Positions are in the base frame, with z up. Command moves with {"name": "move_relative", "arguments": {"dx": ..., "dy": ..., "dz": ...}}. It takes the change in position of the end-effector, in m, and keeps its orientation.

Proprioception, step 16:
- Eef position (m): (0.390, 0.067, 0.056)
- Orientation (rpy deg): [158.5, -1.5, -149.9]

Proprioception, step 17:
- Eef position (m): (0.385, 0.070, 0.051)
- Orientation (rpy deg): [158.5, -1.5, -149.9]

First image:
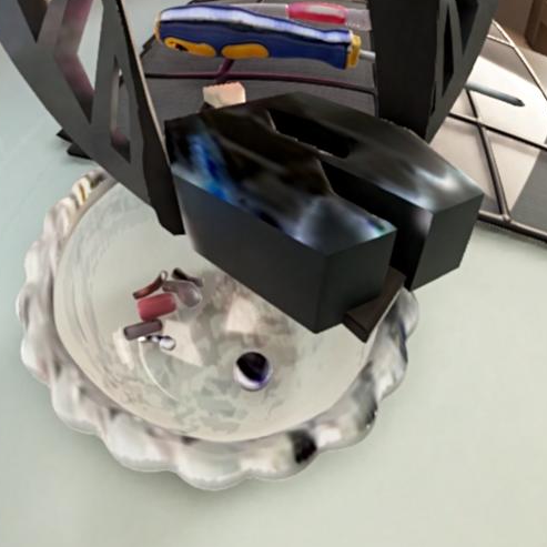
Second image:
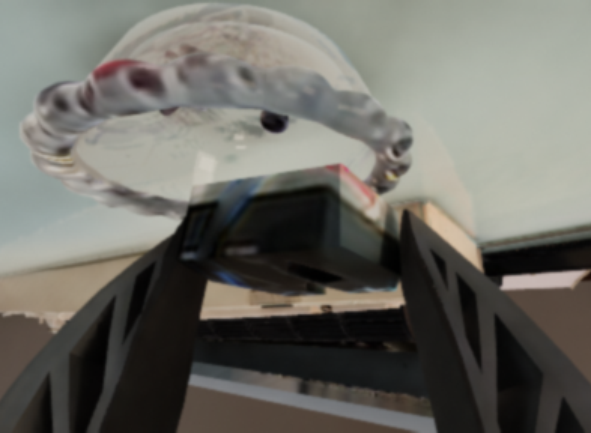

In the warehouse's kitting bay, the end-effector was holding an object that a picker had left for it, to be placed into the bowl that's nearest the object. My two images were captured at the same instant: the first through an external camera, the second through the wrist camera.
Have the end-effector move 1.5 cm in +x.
{"name": "move_relative", "arguments": {"dx": 0.015, "dy": 0.000, "dz": 0.000}}

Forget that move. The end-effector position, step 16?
(0.390, 0.067, 0.056)
